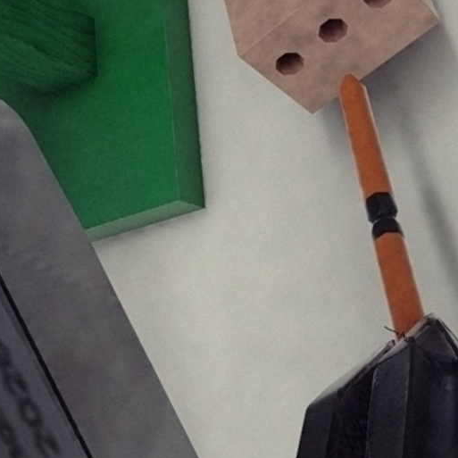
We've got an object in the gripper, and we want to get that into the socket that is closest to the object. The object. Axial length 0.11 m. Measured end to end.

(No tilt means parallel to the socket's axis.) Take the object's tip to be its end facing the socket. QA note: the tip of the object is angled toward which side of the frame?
Right
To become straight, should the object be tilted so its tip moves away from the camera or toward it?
It should be tilted so its tip moves toward the camera.
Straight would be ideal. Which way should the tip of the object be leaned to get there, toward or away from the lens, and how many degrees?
Toward the lens, 10°
